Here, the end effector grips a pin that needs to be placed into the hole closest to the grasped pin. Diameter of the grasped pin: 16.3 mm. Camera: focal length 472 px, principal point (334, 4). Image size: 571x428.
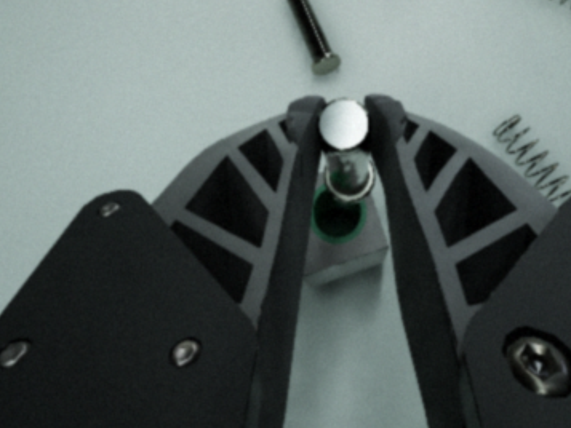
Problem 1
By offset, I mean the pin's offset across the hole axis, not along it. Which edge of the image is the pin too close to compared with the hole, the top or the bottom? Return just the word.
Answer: top
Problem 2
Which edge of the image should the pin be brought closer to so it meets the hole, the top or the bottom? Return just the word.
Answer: bottom
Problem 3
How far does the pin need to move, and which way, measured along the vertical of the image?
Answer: 3.6 mm toward the bottom
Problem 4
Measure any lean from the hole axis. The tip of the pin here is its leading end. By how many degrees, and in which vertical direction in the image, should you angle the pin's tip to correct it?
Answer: 5° down
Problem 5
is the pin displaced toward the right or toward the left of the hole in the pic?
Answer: toward the right
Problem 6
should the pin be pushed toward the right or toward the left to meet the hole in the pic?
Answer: toward the left
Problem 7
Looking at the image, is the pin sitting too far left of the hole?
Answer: No
